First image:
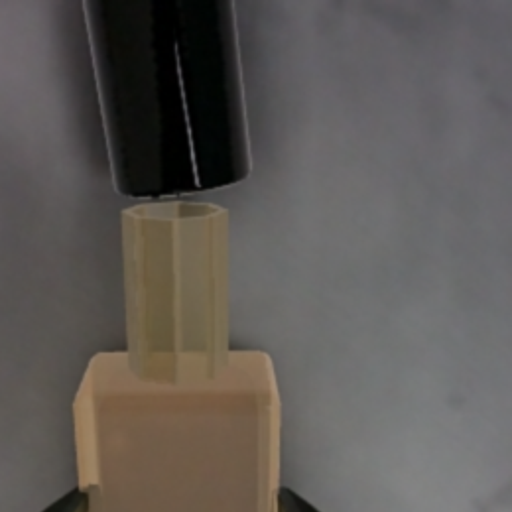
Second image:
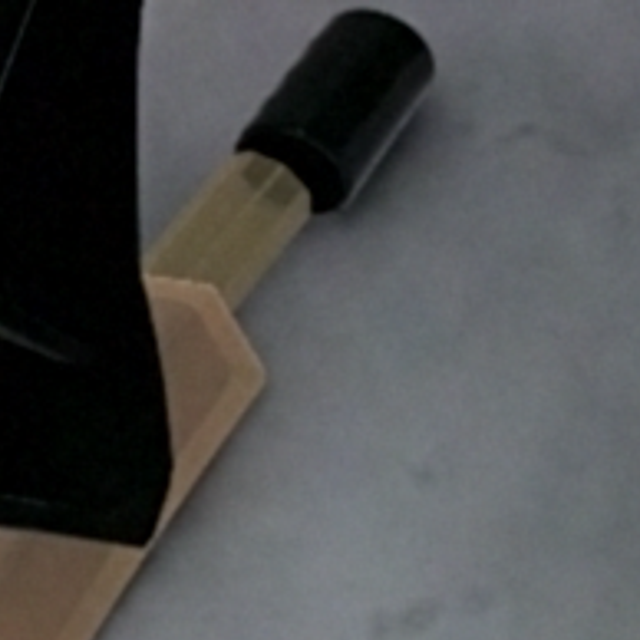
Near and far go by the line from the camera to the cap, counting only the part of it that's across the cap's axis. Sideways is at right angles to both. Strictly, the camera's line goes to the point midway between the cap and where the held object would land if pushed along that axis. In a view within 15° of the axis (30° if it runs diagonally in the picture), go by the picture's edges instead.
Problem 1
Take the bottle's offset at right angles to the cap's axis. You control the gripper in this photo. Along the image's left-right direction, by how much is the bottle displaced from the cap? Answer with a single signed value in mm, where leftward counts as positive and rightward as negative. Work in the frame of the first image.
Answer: +2.0 mm
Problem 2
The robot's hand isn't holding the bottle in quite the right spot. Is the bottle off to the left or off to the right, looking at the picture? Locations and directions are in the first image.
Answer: It's off to the left.
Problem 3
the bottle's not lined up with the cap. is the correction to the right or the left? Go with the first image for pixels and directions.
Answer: to the right
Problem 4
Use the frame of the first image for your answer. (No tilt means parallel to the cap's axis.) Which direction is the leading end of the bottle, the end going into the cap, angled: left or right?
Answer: right
